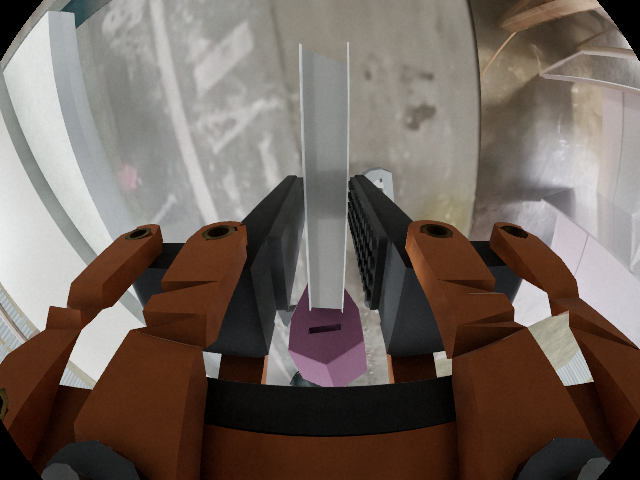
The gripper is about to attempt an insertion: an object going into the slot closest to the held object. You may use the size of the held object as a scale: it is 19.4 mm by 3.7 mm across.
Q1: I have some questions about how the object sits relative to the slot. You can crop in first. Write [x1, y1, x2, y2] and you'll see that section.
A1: [210, 220, 400, 410]
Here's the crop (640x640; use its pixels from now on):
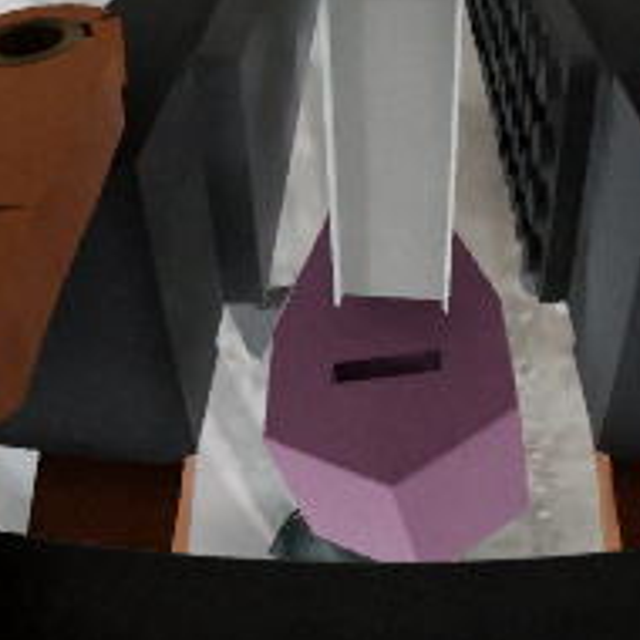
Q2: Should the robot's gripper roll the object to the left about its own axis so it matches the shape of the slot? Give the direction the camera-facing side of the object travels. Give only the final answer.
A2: No
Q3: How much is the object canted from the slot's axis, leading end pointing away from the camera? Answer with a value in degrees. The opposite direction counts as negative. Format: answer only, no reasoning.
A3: -1
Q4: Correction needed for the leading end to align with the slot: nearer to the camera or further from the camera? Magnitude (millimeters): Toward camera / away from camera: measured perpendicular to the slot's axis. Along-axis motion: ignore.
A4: 1 mm nearer
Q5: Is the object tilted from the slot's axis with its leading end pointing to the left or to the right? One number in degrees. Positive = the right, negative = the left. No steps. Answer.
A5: -10
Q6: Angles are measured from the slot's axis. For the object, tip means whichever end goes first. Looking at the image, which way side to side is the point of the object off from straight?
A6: Left
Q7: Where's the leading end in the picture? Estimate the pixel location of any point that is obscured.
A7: [392, 301]
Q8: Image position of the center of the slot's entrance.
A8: [386, 366]
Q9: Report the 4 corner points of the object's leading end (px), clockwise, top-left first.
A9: [338, 290], [448, 296], [447, 311], [335, 305]
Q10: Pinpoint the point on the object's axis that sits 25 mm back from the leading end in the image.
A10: [392, 188]
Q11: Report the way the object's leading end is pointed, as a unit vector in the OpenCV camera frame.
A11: [0.02, 0.87, 0.49]
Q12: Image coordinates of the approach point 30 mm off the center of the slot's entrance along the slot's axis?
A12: [354, 255]
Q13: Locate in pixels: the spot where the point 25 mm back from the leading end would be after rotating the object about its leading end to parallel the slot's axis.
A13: [364, 194]
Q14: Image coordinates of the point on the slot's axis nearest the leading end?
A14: [370, 311]
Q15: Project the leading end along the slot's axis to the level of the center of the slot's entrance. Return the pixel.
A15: [406, 357]
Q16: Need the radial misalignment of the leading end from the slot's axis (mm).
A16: 4
